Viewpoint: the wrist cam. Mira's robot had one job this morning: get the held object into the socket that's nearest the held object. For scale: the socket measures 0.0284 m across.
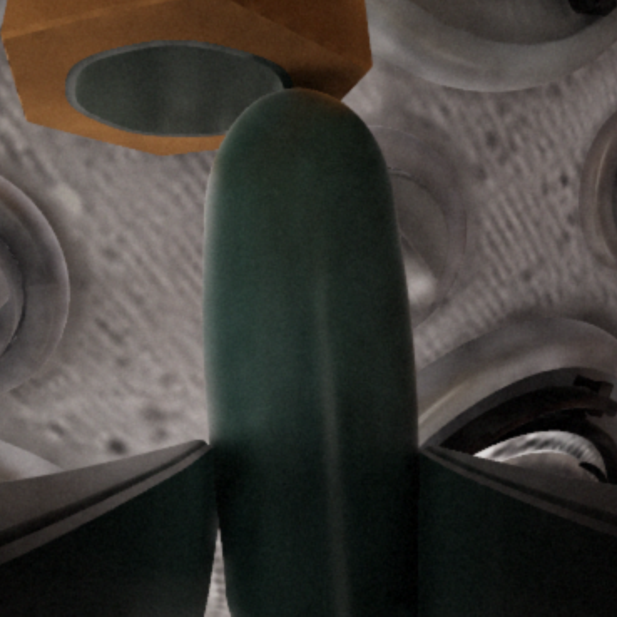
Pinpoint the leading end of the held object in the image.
[294, 96]
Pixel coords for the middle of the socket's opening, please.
[179, 97]
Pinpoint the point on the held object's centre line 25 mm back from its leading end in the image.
[305, 287]
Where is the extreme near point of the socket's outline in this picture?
[167, 45]
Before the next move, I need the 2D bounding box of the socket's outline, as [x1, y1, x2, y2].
[74, 46, 284, 134]
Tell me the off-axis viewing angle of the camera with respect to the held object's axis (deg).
62
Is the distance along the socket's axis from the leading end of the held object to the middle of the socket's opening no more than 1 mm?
Yes
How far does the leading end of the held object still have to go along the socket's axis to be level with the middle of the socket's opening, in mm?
0.7 mm
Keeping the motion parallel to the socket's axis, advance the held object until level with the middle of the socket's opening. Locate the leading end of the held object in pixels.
[293, 91]
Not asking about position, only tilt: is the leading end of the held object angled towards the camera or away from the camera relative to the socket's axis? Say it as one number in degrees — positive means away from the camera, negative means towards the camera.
4
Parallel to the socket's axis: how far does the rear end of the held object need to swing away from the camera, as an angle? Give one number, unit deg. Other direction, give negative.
4
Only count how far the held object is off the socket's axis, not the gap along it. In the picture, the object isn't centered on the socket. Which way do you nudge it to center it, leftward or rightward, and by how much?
Leftward, 15.2 mm
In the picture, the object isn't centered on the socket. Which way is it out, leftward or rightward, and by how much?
Rightward, 15.2 mm
